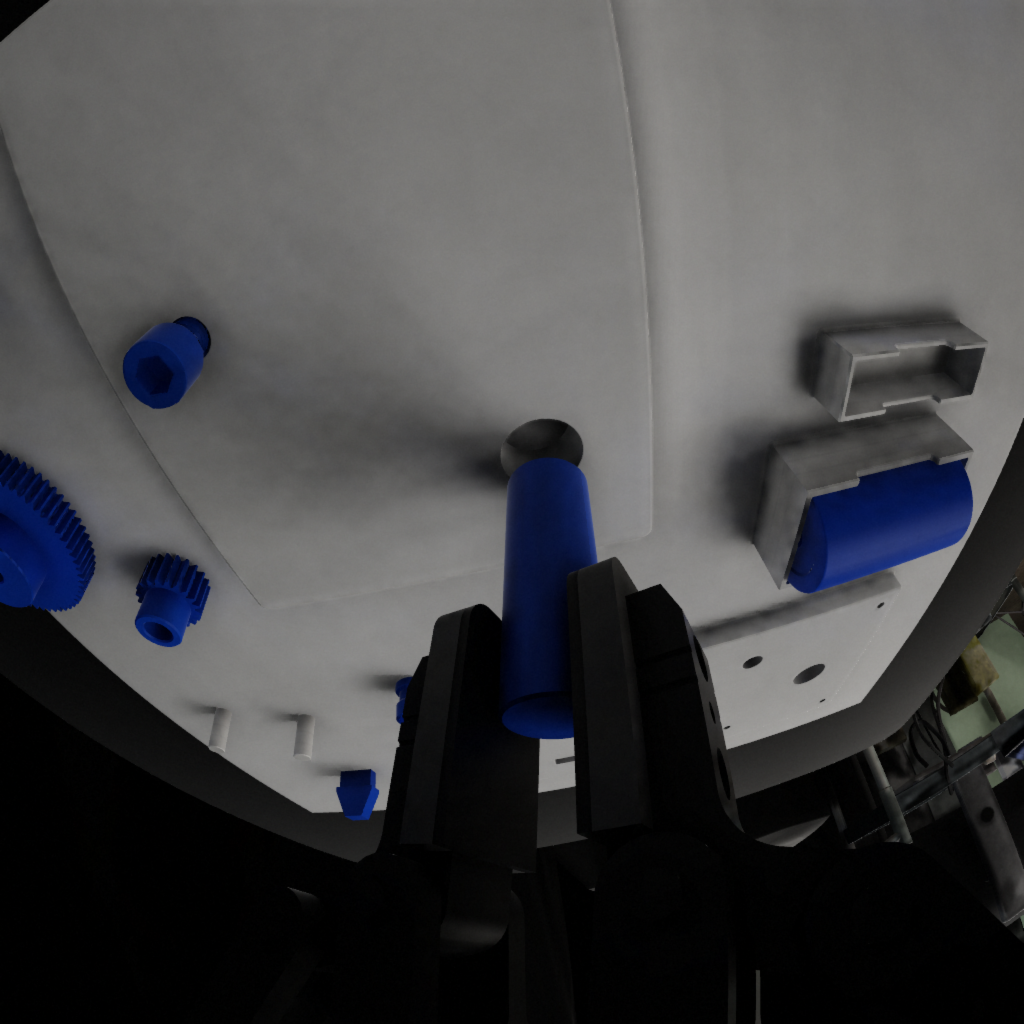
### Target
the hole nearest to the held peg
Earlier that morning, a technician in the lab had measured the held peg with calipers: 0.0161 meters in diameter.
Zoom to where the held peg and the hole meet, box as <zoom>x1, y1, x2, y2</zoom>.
<zoom>360, 300, 760, 700</zoom>
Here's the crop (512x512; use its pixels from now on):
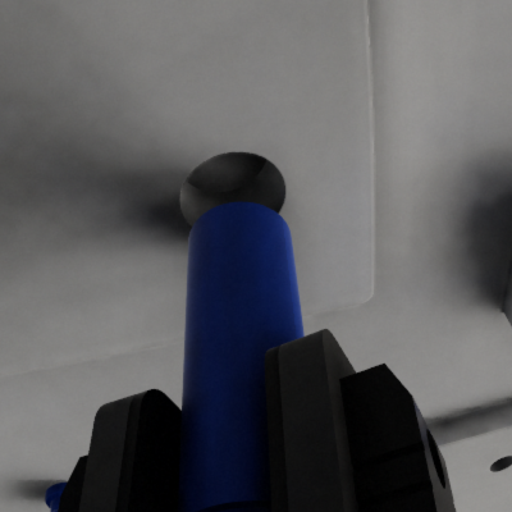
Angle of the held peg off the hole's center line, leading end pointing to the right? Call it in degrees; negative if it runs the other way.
7
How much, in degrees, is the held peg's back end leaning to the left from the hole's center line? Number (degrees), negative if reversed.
7
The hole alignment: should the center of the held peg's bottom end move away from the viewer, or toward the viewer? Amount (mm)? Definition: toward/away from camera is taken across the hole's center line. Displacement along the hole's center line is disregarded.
4.1 mm toward
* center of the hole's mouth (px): (233, 197)
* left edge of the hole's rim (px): (181, 210)
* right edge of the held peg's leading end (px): (290, 232)
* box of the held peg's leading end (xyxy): [188, 199, 290, 277]
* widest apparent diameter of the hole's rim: 105 px
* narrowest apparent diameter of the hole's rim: 84 px
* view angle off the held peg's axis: 41°
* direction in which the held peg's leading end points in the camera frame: [0.02, -0.69, 0.73]
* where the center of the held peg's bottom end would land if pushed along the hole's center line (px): (234, 218)
